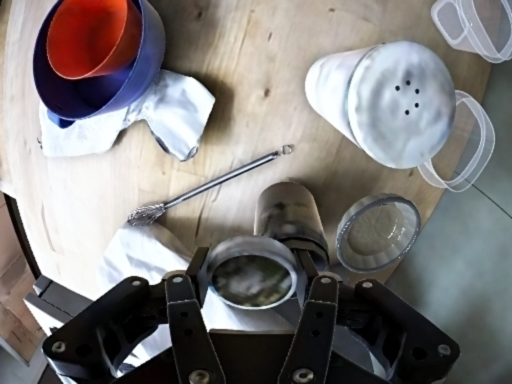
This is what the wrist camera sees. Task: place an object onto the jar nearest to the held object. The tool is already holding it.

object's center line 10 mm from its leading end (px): (251, 281)
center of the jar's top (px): (293, 276)
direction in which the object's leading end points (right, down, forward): [0.02, -0.47, 0.88]
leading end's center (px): (252, 269)
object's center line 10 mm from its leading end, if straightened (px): (251, 281)
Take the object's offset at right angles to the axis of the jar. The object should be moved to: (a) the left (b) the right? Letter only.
b
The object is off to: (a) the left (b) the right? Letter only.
a
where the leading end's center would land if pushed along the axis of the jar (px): (252, 265)
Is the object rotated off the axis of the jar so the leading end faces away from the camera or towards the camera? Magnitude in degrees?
1° towards
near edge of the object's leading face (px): (248, 234)
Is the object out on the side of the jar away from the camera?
No
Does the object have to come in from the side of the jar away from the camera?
No
